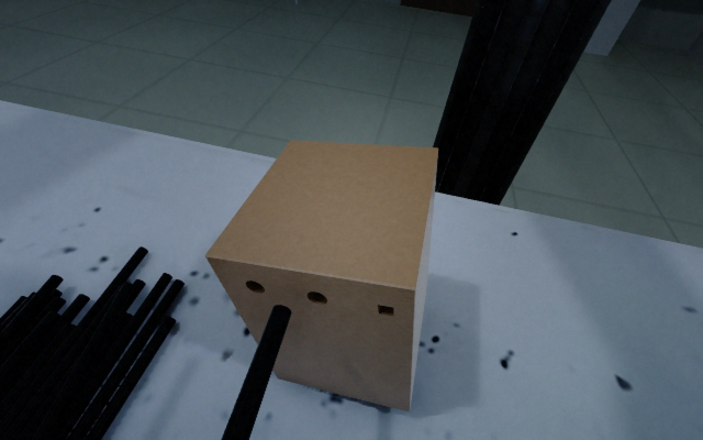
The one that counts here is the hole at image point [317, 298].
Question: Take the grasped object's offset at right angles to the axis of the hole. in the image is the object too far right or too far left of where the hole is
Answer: too far left
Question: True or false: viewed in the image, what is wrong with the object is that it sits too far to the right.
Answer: False
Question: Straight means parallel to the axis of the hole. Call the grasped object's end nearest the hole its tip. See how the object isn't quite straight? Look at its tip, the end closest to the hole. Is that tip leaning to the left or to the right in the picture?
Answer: Left
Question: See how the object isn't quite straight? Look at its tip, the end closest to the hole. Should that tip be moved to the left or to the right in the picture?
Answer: Right
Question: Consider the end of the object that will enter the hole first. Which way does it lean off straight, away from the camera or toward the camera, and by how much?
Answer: Away from the camera, 7°
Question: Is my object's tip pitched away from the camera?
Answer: Yes.
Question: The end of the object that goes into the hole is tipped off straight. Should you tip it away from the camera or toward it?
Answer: toward
